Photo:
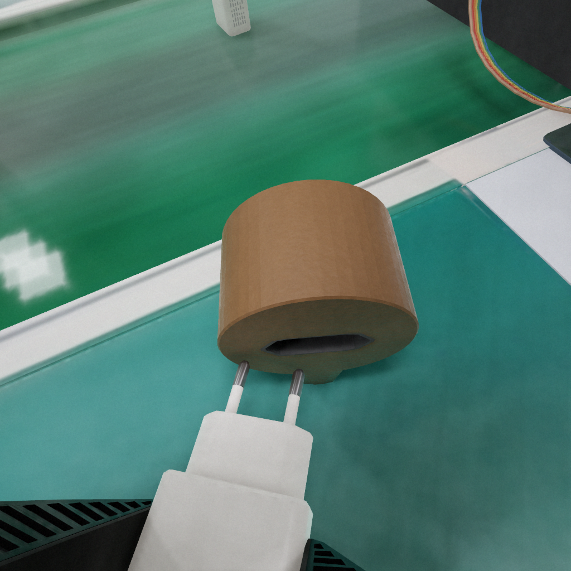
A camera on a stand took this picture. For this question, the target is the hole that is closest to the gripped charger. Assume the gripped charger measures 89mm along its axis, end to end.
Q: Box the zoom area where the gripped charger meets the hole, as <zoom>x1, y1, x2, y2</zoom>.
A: <zoom>60, 230, 400, 570</zoom>
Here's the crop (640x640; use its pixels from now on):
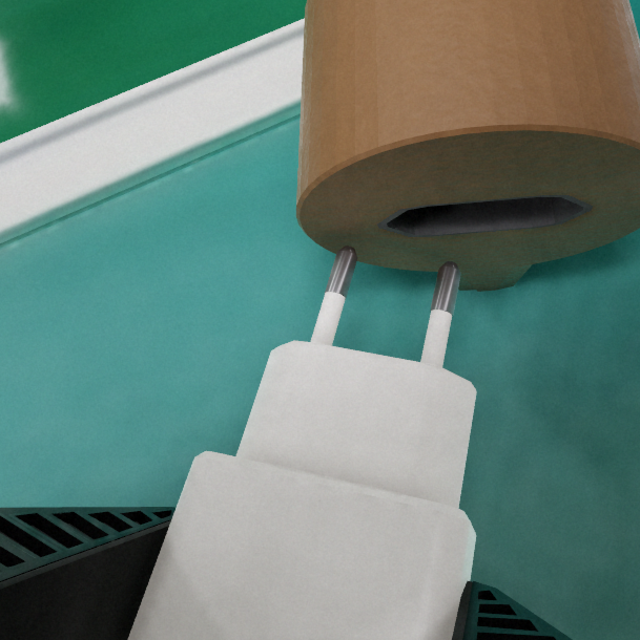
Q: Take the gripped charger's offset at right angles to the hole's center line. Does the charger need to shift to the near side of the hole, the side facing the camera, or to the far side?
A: near
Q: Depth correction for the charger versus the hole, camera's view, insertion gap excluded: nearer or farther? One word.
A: nearer
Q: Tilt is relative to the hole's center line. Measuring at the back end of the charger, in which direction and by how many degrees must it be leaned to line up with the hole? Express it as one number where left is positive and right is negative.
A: -14.6°
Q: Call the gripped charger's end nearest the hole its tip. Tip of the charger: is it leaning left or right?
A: Right.
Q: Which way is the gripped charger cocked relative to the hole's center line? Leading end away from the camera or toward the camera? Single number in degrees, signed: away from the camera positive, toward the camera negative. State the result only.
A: +6.4
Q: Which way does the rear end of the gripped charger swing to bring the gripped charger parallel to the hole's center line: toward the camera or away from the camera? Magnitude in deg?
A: 6.4° away
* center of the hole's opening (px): [484, 217]
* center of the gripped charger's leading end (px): [399, 255]
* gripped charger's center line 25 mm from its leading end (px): [363, 403]
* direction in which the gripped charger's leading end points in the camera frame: [0.20, -0.79, 0.58]
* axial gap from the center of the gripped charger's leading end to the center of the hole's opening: 0.005 m
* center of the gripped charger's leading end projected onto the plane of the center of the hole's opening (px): [398, 228]
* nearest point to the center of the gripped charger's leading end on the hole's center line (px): [487, 244]
